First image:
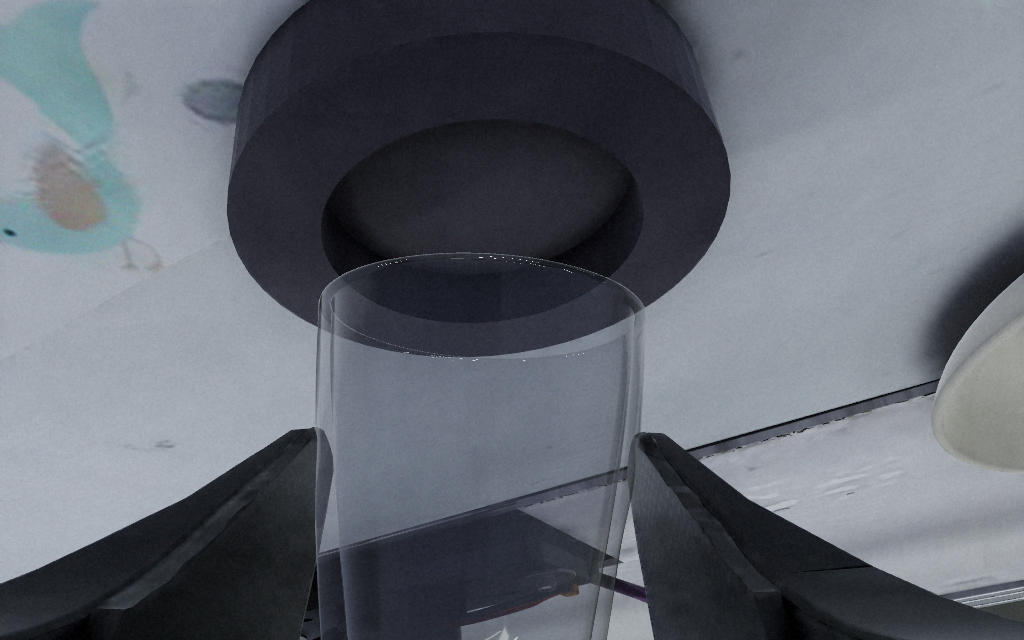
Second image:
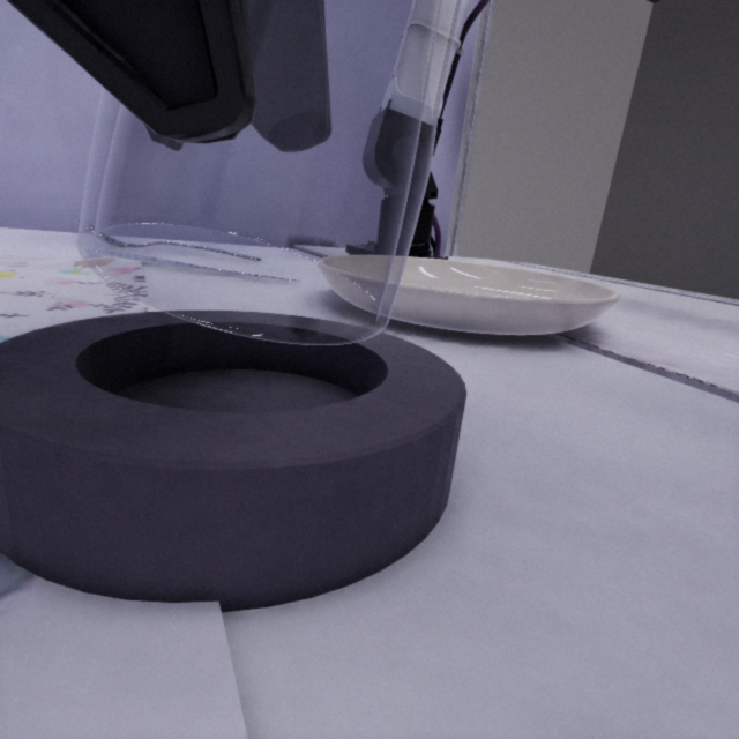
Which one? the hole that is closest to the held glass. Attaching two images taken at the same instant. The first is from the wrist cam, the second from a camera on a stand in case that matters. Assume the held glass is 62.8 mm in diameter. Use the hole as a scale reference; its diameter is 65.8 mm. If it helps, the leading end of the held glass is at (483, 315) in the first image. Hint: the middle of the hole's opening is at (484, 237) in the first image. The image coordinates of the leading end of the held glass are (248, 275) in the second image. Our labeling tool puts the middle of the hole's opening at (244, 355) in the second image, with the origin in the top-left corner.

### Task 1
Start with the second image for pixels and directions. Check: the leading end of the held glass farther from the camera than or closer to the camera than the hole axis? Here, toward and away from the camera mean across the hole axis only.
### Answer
Closer

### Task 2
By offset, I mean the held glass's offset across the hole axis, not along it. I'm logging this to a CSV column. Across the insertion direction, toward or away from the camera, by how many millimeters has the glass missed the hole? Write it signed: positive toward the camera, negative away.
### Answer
1.8

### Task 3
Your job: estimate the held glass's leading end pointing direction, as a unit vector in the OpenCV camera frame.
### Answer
[-0.32, 0.85, 0.41]

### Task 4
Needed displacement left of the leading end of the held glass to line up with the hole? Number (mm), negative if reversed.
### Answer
+0.4

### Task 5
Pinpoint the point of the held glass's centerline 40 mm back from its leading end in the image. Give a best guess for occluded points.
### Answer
(296, 66)

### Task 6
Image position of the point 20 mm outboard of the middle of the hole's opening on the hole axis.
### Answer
(246, 266)

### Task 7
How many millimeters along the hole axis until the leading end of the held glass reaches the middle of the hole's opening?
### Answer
18.2 mm

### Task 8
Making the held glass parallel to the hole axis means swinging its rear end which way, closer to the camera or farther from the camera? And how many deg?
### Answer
Farther, 11°

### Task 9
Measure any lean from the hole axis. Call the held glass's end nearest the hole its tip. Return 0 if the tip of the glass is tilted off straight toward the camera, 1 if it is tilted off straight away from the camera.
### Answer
1

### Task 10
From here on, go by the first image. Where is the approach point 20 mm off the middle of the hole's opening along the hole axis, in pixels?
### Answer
(492, 319)

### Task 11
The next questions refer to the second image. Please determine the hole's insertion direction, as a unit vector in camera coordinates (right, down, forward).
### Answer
[-0.10, 0.95, 0.30]

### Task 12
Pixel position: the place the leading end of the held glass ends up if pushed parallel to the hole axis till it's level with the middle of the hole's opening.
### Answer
(246, 357)

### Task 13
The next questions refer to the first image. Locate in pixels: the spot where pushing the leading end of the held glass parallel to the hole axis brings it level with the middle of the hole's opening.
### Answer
(477, 241)

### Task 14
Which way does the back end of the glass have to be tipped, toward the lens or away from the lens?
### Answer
Toward the lens

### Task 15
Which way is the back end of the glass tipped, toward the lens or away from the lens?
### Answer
Away from the lens
